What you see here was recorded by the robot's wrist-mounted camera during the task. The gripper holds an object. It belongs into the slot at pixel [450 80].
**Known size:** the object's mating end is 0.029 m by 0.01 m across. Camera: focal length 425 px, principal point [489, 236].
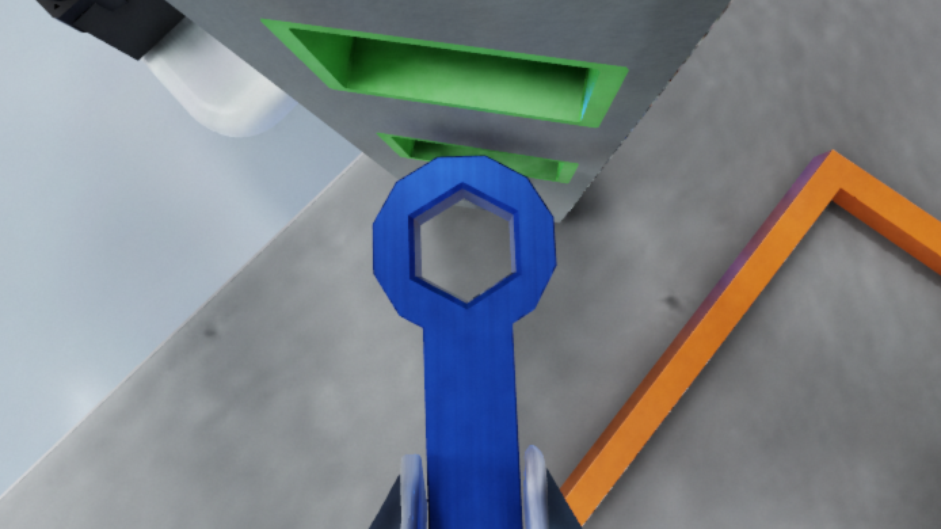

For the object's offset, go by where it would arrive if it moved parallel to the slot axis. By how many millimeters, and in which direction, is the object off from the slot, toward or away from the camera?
21.1 mm away from the camera

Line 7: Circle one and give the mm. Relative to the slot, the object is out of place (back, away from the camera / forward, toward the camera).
Back, away from the camera, 21.1 mm

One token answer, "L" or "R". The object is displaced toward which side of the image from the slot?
R

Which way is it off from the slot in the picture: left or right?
Right

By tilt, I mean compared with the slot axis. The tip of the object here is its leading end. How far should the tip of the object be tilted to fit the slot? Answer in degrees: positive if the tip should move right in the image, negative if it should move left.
+12°

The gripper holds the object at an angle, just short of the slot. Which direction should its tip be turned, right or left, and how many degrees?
Right, 12 degrees

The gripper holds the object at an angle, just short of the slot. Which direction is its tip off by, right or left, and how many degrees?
Left, 12 degrees

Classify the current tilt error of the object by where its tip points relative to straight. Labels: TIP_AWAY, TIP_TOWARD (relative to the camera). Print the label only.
TIP_AWAY

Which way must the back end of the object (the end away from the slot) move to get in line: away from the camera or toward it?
Away from the camera
